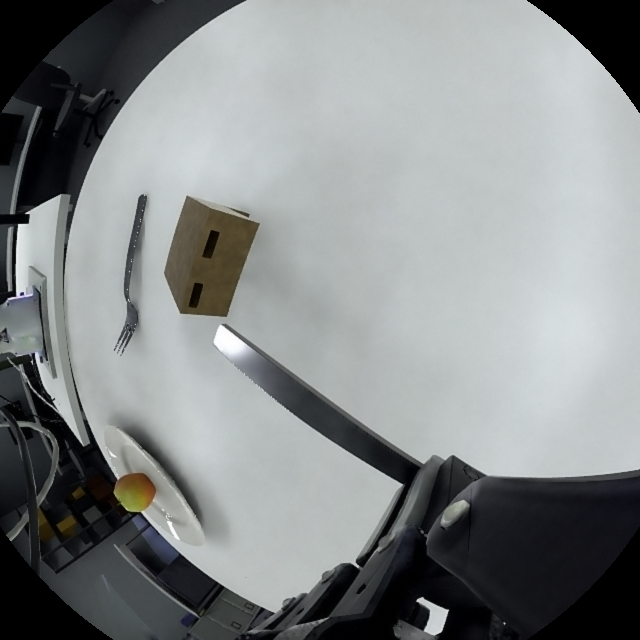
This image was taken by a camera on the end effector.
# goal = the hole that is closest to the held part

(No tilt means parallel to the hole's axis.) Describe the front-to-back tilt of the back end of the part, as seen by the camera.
Leaning away from the camera
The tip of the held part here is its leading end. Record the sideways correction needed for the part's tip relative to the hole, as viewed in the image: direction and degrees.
Right, 14°
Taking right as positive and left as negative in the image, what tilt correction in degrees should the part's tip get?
14°
